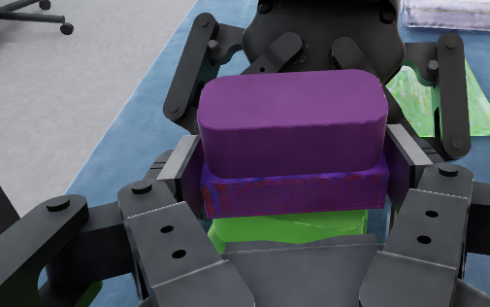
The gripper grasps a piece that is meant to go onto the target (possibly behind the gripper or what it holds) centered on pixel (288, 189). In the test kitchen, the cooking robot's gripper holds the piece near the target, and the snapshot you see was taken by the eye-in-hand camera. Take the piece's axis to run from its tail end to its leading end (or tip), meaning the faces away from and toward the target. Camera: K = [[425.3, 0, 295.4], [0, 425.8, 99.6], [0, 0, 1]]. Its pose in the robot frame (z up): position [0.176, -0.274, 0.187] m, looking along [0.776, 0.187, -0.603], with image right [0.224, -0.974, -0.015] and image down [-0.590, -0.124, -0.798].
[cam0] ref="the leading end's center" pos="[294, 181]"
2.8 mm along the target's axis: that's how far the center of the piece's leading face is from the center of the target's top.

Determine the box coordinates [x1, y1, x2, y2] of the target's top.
[210, 156, 368, 230]

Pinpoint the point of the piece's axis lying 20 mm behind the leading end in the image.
[293, 143]

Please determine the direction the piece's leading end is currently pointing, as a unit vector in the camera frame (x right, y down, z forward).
[0.02, 0.79, 0.62]

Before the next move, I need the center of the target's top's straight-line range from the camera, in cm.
16.9 cm

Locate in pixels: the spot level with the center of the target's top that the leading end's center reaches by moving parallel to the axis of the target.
[294, 185]

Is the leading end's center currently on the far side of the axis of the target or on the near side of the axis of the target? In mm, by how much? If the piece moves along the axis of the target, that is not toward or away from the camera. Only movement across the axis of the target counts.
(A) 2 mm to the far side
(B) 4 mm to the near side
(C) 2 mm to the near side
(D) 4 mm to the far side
A

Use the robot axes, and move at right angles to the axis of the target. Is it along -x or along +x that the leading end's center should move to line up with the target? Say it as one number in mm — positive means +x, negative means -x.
-2

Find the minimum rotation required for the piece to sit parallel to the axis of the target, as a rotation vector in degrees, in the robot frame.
[0, 1, 0]

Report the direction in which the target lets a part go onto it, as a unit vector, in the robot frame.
[0.00, 0.00, -1.00]

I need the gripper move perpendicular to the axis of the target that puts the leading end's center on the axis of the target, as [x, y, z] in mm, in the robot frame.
[-2.1, 2.0, 0.0]

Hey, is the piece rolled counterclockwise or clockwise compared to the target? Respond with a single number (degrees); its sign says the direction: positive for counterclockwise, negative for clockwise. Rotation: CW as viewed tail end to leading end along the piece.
16

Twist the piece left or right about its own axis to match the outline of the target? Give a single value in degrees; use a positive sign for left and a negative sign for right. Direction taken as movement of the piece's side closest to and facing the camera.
16

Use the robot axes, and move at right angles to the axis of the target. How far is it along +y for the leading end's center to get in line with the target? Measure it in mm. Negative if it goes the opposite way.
2

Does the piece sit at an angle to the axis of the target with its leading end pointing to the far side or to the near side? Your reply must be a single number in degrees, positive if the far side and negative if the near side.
1
